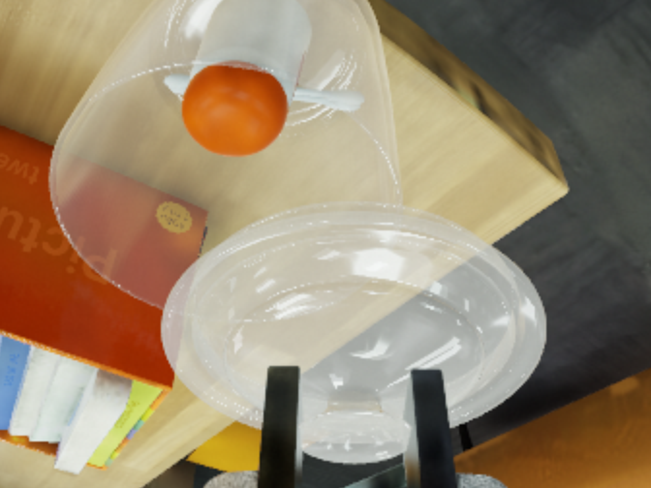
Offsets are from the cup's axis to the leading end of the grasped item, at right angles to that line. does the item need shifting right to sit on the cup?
no
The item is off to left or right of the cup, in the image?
Right
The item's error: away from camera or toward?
Away from the camera.
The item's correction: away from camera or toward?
Toward the camera.
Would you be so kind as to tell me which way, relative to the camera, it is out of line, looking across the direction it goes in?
Away from the camera
